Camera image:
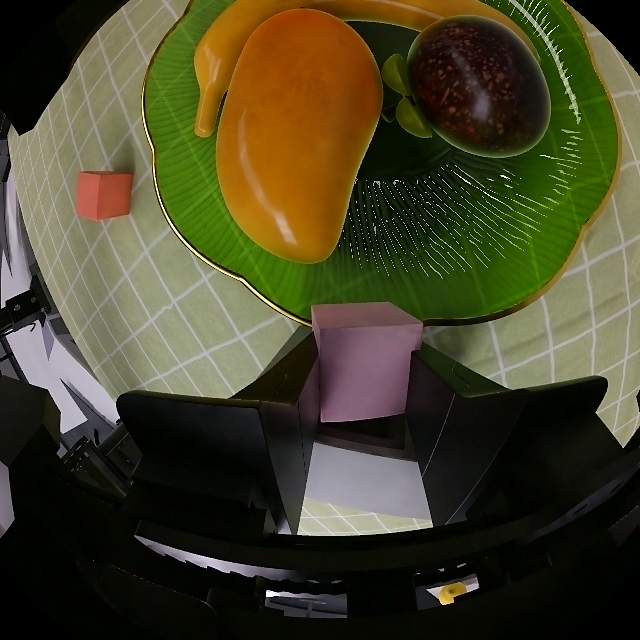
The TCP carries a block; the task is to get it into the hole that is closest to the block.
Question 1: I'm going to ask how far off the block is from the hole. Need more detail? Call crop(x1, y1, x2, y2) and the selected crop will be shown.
crop(230, 280, 440, 490)
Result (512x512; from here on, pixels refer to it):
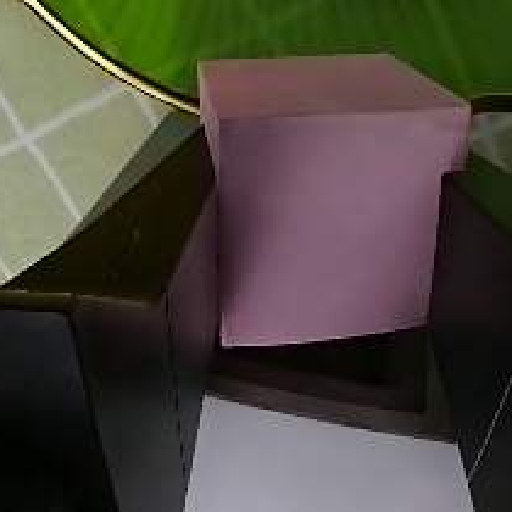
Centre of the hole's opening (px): (308, 296)
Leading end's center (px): (312, 280)
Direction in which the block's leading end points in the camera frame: [0.03, 0.96, 0.26]
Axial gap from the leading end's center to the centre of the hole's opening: 6.2 mm
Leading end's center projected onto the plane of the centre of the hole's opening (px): (307, 308)
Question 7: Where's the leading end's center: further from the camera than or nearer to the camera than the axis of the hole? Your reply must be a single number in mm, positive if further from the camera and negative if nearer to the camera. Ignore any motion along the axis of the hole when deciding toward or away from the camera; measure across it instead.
-3.0
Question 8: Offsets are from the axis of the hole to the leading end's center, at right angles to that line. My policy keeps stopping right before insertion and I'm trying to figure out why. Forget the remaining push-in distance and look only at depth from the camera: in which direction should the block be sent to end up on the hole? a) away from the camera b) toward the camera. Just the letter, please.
a
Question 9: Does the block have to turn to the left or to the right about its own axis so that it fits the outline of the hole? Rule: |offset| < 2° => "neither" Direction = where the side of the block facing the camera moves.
Left
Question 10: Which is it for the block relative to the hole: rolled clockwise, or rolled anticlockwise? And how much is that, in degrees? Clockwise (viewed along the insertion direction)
Anticlockwise, 20°
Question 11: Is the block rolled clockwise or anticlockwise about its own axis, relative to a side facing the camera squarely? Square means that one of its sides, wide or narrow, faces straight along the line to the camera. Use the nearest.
Anticlockwise
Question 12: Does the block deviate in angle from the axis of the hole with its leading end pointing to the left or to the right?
Right
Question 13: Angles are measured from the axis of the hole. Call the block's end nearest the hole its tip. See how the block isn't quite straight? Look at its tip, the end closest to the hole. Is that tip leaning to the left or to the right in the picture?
Right
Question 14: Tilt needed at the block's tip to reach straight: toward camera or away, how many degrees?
Away, 8°
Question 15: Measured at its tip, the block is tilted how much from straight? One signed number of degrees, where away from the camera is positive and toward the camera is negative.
-8°
